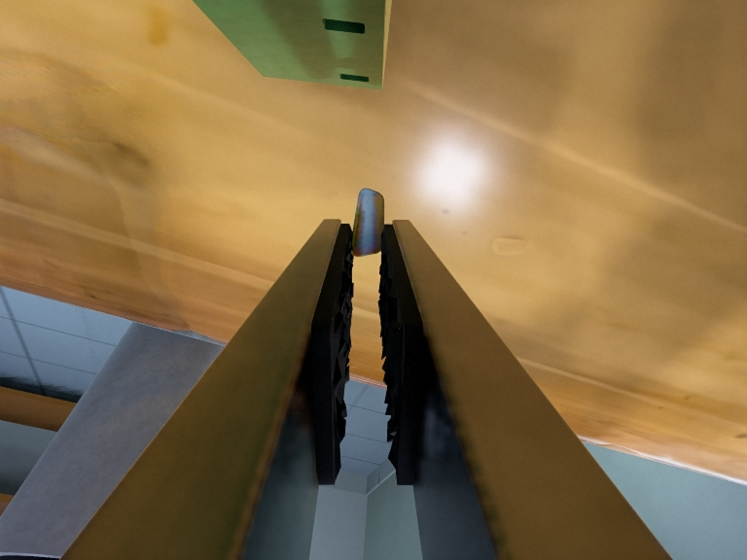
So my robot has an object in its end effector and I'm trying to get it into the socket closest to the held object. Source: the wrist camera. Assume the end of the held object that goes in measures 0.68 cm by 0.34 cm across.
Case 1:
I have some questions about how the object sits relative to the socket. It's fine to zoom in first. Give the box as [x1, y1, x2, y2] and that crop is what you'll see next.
[230, 0, 580, 350]
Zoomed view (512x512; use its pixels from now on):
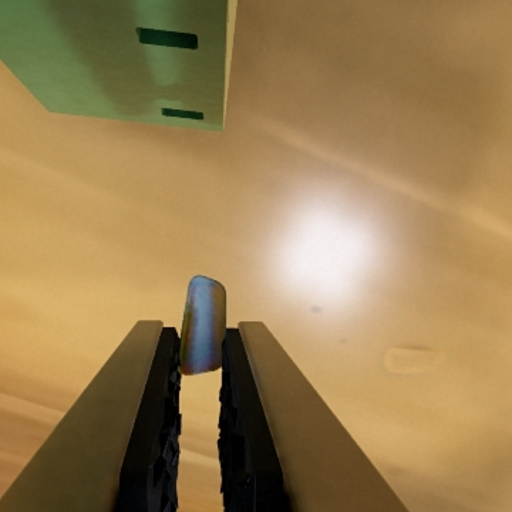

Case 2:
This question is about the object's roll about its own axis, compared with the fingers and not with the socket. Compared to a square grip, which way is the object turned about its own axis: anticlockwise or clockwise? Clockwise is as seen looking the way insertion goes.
clockwise

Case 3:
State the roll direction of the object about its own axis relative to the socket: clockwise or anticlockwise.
clockwise

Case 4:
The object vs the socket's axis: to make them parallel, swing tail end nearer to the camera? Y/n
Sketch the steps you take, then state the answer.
If it were straight, the object would be seen about 88° from end-on
It's seen about 82° from end-on
Its tail end leans 88 - 82 = 6° nearer to the camera, so its leading end points further from the camera
=> no
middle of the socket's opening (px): (167, 38)
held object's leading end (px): (207, 276)
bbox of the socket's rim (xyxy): [134, 26, 198, 49]
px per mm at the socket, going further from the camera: 3.1
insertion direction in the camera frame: [0.11, -0.97, -0.20]
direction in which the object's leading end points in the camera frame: [0.11, -0.99, -0.08]
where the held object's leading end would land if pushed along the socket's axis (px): (231, 48)
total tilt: 7 degrees
